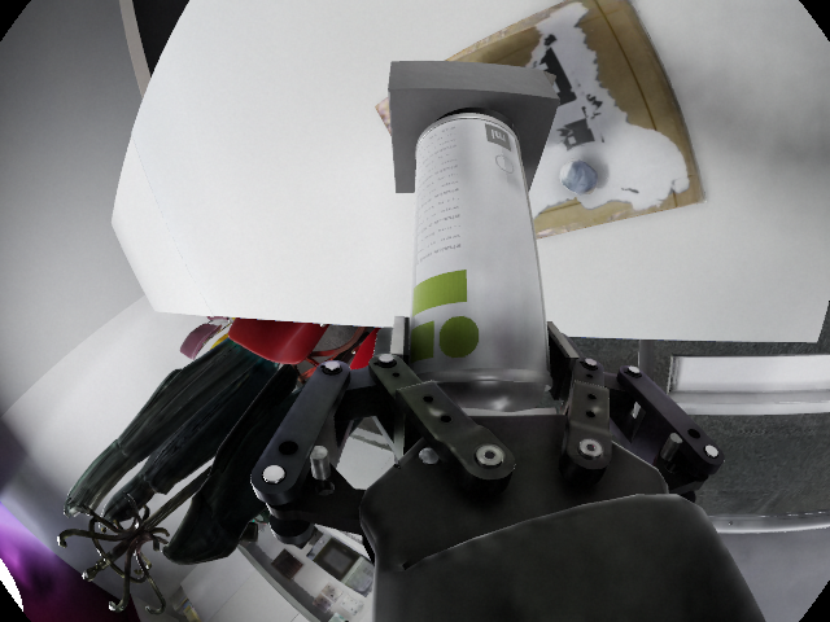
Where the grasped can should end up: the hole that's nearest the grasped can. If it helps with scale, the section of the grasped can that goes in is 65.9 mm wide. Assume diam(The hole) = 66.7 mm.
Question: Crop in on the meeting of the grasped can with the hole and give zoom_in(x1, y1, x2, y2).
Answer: zoom_in(230, 0, 700, 470)
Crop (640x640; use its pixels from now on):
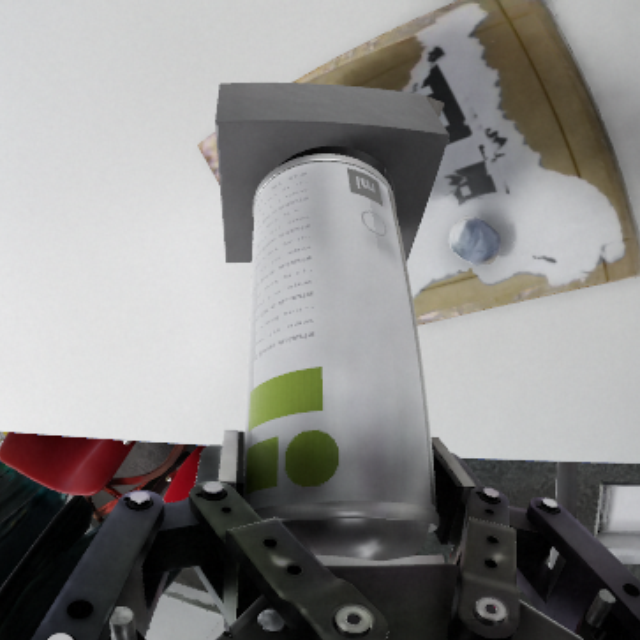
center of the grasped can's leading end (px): (324, 209)
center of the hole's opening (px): (329, 201)
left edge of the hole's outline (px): (264, 212)
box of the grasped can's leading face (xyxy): [253, 153, 394, 254]
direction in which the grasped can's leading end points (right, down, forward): [0.04, -0.94, 0.35]
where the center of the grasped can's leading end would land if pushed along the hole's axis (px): (320, 189)
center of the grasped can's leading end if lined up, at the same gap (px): (333, 220)
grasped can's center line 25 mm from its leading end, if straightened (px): (330, 245)
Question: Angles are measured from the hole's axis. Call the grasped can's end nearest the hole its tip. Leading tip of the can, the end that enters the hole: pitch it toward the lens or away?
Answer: Away
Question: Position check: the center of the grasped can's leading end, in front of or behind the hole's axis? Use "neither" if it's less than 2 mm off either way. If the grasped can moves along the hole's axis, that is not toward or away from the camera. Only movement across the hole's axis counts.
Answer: in front
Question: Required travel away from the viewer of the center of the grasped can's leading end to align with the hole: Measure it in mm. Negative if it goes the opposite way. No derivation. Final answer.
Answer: 8.2
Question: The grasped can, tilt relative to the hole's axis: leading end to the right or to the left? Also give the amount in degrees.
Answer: 3 degrees right
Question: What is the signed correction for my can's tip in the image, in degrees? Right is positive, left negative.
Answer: -3°
